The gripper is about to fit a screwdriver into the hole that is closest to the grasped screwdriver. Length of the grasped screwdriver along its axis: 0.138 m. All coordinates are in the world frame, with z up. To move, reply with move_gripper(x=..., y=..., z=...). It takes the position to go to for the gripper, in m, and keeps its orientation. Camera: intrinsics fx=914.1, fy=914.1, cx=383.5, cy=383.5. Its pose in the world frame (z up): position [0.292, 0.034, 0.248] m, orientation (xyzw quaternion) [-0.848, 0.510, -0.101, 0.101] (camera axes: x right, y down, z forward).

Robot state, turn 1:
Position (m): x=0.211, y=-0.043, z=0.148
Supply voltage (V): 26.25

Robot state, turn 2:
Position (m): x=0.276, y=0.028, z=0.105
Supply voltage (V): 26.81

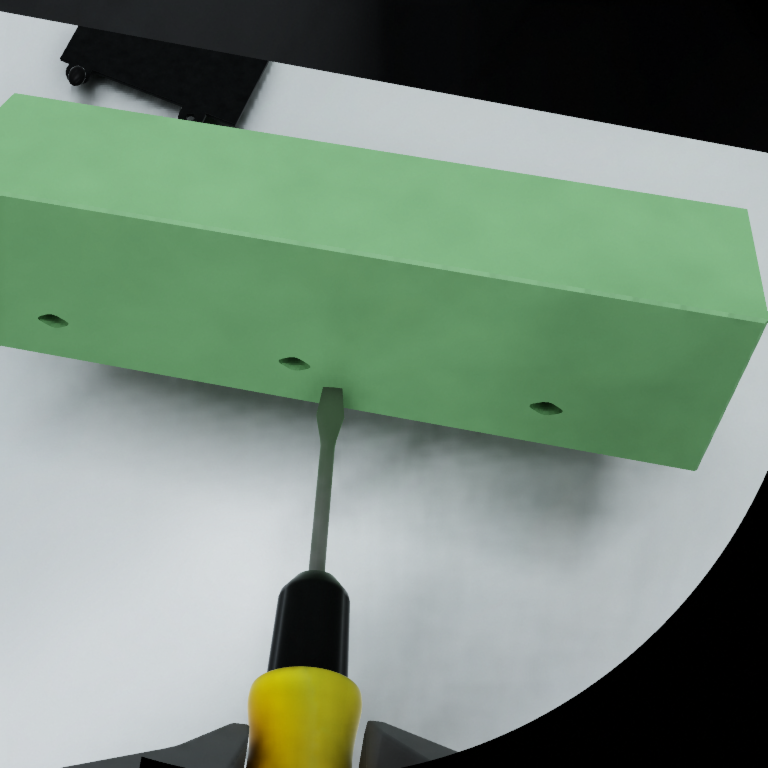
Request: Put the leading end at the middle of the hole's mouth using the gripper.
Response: move_gripper(x=0.277, y=0.037, z=0.106)
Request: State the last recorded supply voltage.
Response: 26.81 V
